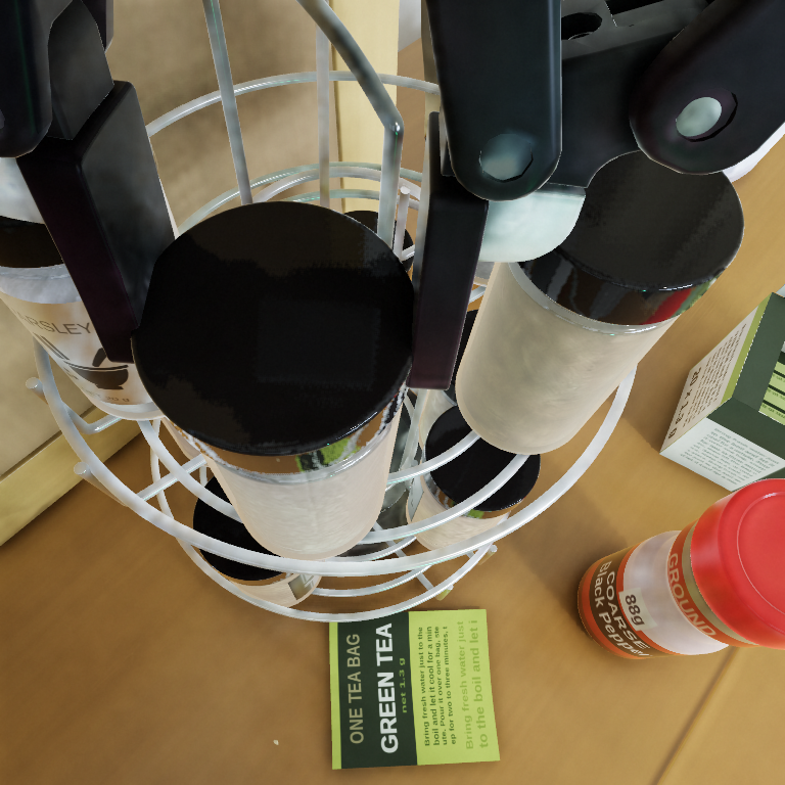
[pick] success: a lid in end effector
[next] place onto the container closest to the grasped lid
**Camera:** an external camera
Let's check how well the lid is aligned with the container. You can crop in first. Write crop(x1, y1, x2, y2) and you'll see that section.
crop(100, 110, 560, 570)
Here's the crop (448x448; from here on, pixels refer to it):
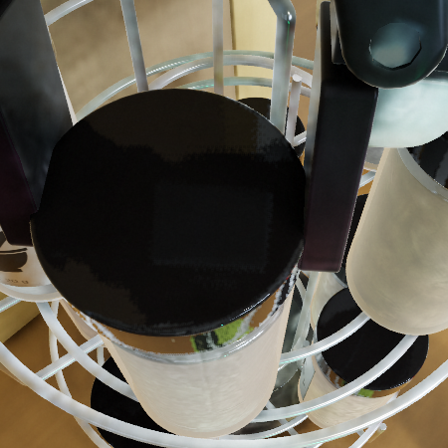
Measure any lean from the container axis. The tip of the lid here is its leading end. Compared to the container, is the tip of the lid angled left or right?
Right.
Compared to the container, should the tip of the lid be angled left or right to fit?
Left.
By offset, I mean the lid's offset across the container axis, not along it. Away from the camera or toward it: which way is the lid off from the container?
toward
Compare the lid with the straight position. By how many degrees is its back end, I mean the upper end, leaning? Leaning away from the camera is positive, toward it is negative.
-4°
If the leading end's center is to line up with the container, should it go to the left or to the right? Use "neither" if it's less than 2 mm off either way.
neither
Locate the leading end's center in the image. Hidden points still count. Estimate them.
(180, 233)
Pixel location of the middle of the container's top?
(187, 255)
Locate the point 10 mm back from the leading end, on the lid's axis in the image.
(173, 207)
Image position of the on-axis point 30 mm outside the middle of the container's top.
(171, 161)
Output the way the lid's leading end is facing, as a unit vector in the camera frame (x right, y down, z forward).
[-0.05, 0.37, 0.93]
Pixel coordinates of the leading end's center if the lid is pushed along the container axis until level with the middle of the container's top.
(185, 259)
